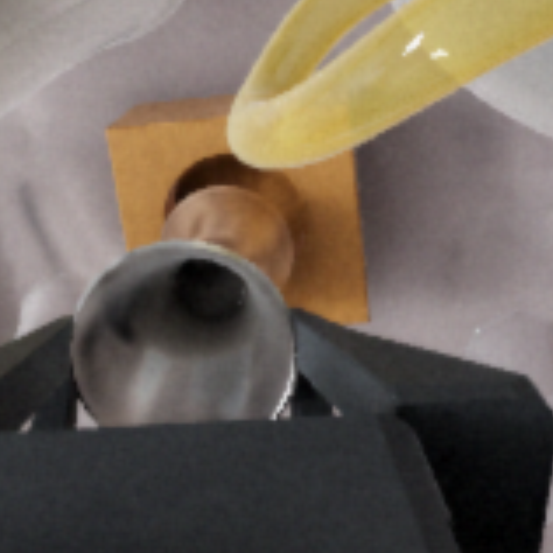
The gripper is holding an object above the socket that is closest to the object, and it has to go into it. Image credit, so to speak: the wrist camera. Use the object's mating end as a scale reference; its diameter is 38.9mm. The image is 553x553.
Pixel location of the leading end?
(226, 251)

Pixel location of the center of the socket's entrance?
(234, 222)

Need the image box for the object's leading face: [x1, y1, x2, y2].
[159, 186, 292, 316]

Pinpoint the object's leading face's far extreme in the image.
(203, 312)

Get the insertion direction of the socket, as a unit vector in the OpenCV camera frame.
[0.08, -0.28, 0.96]

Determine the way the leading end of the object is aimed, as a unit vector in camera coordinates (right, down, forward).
[0.04, -0.14, 0.99]

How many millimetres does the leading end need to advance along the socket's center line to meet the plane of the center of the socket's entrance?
Hard to tell from this far: probably 2 to 29 mm. A closer look would settle it.

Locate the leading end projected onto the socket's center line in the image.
(230, 234)

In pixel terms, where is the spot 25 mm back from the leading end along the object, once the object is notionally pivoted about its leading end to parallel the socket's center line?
(213, 285)

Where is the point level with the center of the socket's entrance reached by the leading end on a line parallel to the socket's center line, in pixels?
(230, 240)

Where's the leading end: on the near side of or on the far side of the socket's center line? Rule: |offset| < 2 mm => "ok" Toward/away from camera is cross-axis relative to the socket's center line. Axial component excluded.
far side

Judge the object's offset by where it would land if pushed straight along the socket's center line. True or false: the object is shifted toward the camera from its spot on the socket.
False

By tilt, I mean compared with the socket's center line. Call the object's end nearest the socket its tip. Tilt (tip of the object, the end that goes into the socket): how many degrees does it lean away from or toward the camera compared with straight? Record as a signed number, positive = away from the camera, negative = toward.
8.5°
